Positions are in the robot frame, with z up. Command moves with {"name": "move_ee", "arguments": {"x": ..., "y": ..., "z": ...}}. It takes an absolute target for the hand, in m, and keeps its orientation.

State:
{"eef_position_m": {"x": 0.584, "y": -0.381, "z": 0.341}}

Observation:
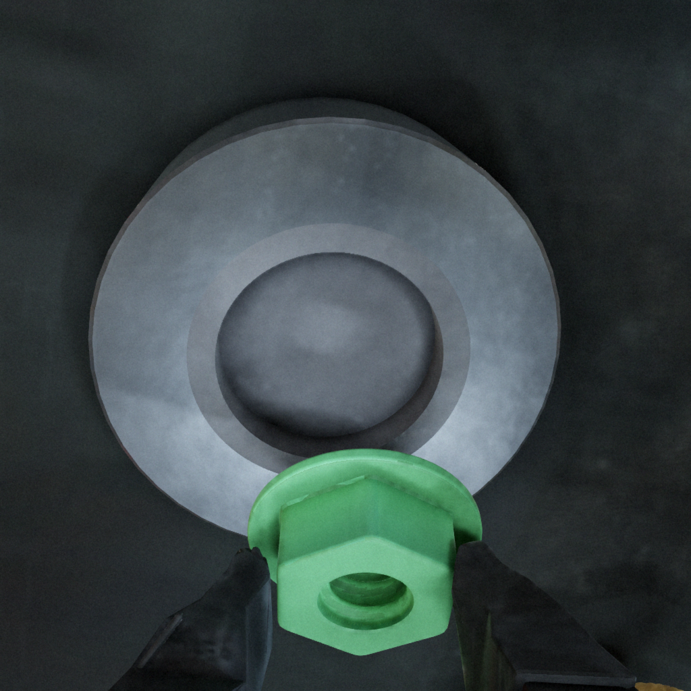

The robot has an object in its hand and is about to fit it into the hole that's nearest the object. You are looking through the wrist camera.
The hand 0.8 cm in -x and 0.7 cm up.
{"name": "move_ee", "arguments": {"x": 0.576, "y": -0.381, "z": 0.348}}
